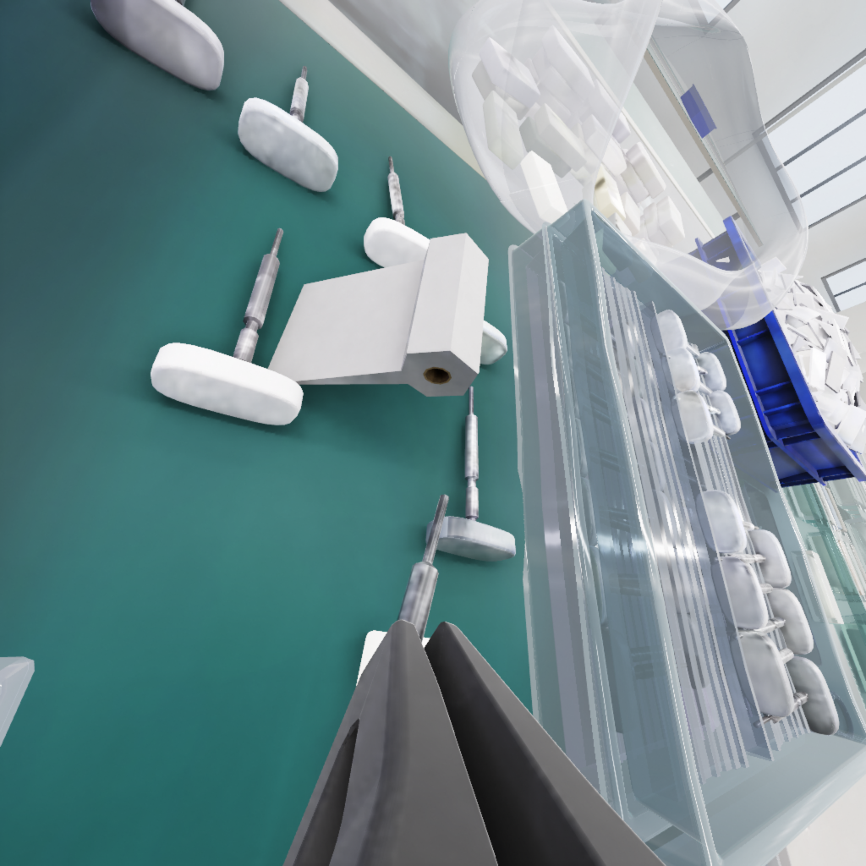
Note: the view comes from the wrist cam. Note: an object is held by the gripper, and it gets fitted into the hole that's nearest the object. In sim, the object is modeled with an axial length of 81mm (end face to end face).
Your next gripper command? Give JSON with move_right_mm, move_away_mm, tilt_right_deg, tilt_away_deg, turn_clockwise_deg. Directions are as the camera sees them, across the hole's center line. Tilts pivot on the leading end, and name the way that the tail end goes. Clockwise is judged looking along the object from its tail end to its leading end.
{"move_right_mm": -6.3, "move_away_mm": -4.4, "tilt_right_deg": 8, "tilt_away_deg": 13, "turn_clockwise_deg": 0}
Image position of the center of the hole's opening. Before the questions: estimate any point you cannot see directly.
(437, 375)
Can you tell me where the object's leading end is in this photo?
(444, 495)
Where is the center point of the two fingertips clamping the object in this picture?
(409, 647)
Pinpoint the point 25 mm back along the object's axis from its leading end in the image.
(418, 597)
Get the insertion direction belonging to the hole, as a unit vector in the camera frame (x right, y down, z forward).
[0.13, -0.88, 0.46]
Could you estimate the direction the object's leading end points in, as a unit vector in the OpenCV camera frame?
[0.24, -0.72, 0.65]
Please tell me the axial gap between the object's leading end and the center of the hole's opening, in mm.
33.1 mm
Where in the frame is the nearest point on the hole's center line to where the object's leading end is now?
(420, 486)
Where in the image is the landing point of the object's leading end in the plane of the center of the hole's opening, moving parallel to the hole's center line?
(457, 387)
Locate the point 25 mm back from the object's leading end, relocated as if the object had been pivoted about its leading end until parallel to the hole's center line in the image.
(432, 605)
